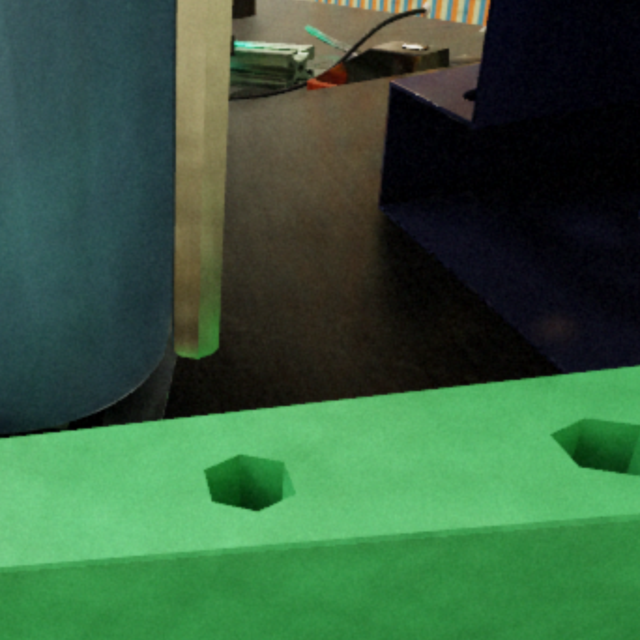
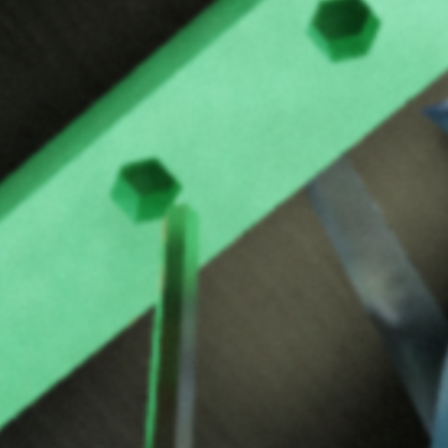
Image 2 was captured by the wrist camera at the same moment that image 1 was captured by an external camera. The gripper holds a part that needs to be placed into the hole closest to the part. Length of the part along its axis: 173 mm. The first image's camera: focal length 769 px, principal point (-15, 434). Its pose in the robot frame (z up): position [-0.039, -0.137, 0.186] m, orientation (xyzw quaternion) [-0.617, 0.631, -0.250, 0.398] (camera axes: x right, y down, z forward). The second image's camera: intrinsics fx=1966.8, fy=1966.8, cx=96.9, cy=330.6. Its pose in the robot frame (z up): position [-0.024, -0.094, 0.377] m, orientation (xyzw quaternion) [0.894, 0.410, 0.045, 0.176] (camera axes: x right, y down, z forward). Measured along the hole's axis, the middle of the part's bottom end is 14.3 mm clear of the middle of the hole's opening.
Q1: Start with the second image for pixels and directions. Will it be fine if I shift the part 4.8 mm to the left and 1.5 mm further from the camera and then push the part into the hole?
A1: Not yet. Tilt the part's rear end 5 degrees nearer to the camera, pivoting on its leading end. Then make that move, and push it straight in.
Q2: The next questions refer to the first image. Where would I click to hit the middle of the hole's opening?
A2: (248, 481)
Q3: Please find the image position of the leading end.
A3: (194, 351)
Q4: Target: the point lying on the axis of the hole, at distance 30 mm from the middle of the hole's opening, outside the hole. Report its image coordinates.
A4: (247, 187)
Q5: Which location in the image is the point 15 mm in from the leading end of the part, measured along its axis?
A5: (199, 190)
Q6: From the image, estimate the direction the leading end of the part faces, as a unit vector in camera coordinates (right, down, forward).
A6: [0.12, 0.84, 0.54]
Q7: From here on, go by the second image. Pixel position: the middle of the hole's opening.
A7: (145, 190)
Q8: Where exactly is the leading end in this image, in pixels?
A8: (181, 216)
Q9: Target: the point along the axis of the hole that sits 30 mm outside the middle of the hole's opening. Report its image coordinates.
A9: (134, 265)
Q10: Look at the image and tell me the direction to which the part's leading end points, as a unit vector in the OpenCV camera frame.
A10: [0.09, -0.42, 0.90]
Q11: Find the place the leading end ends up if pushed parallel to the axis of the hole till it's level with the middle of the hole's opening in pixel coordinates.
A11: (184, 183)
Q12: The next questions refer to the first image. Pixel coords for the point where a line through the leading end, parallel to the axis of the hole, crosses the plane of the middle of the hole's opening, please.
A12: (199, 470)
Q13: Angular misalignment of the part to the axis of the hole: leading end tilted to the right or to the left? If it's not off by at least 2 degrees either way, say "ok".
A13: left
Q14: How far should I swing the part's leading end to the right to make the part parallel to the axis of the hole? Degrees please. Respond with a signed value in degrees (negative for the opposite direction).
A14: 4
